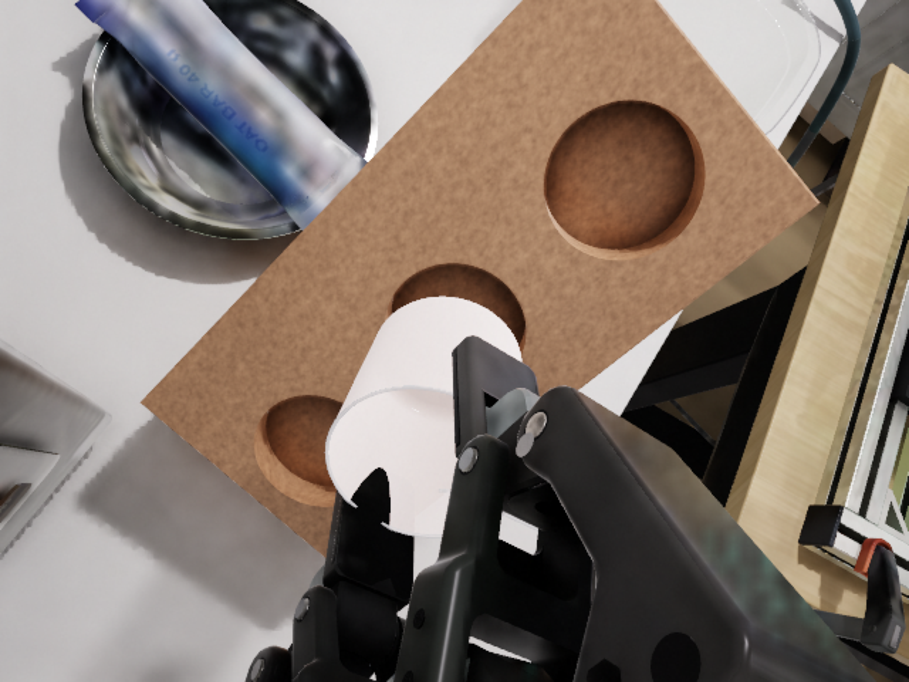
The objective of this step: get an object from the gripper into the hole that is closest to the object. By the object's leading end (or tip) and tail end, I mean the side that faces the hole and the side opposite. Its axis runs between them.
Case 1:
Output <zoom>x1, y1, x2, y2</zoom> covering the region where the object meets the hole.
<zoom>320, 150, 650, 480</zoom>
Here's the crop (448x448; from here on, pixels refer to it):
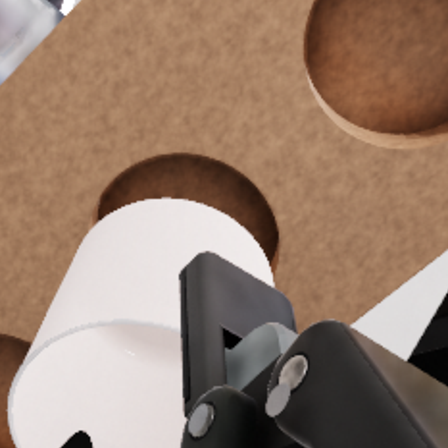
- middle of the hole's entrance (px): (182, 246)
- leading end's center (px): (173, 281)
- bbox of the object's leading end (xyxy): [78, 195, 271, 359]
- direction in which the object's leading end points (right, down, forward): [0.12, -0.53, 0.84]
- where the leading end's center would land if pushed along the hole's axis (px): (182, 245)

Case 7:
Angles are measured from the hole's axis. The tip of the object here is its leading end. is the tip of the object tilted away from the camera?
no

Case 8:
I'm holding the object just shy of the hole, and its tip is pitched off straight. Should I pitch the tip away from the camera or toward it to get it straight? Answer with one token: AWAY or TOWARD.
AWAY
